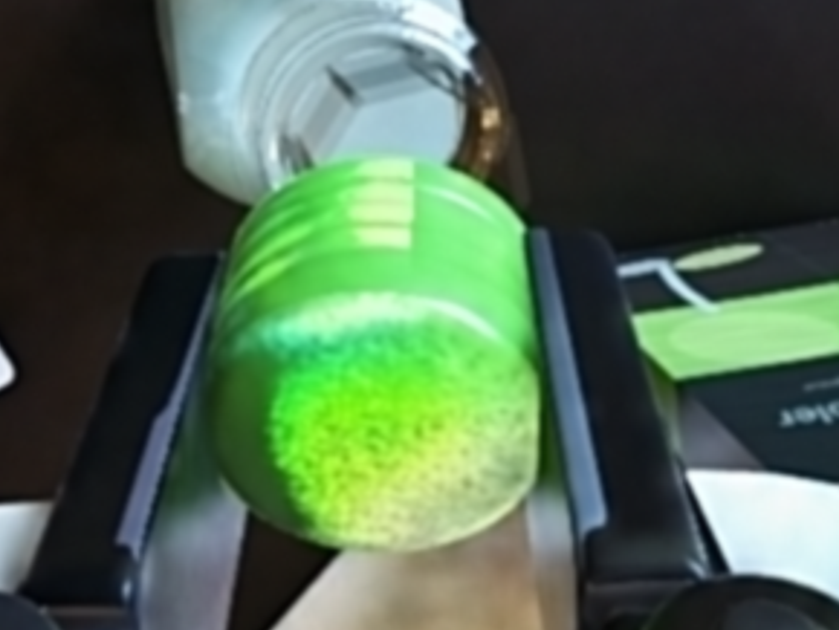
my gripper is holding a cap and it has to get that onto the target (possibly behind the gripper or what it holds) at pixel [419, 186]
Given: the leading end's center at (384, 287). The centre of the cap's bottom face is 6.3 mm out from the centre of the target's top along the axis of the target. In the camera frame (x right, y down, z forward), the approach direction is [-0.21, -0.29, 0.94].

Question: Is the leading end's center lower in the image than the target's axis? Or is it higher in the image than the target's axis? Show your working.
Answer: Leading end at (384, 287), target at (419, 186)
Gap along the axis ≈ 6.3 mm
Pushed straight on, it lands at (369, 262)
Its miss has a component of 72.2 px down in the image
Scale that way ≈ 10.86 px/mm
Offset = 72.2 / 10.86 = 6.6 mm
=> lower
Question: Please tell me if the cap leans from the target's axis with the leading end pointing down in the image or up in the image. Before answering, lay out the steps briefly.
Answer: Leading end at (384, 287)
10 mm back along its center line: (378, 367)
If it were straight, that would be at (411, 335)
The difference has a component of 33.1 px down in the image
At about 12.24 px/mm, that's 33.1 / 12.24 = 2.7 mm
Its tail end leans asin(2.7 / 10) = 16° that way, so its leading end points up in the image
=> up
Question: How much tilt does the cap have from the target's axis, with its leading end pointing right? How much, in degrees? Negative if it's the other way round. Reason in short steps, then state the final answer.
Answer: Leading end at (384, 287)
10 mm back along its center line: (378, 367)
If it were straight, that would be at (411, 335)
The difference has a component of 31.2 px left
At about 13.08 px/mm, that's 31.2 / 13.08 = 2.4 mm
Its tail end leans asin(2.4 / 10) = 14° that way, so its leading end points right
=> 14
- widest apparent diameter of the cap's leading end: 312 px
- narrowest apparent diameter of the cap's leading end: 250 px
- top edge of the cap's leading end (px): (382, 152)
